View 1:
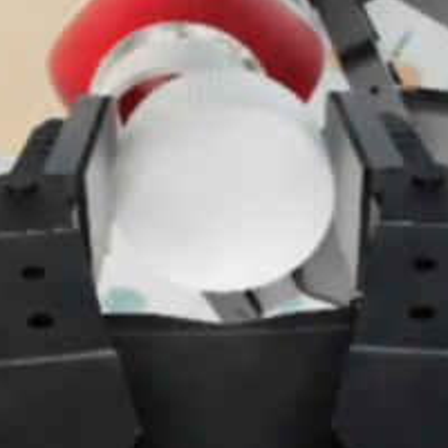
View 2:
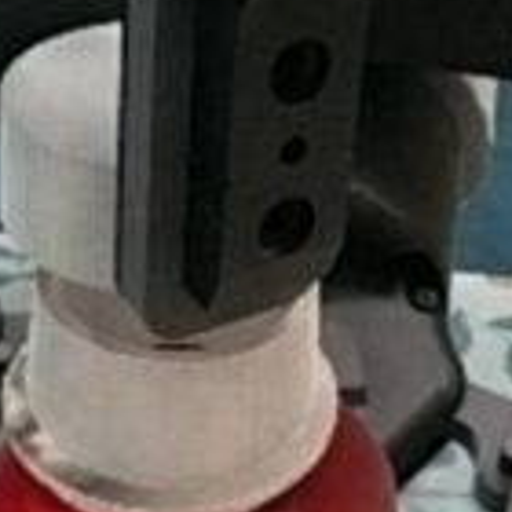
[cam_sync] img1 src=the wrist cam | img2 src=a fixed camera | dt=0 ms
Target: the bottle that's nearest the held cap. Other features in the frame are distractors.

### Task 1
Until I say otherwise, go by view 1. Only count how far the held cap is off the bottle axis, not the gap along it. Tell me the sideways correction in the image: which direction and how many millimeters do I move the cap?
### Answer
Left, 9.0 mm
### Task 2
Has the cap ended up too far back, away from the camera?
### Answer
Yes
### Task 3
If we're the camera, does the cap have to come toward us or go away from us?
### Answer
toward us
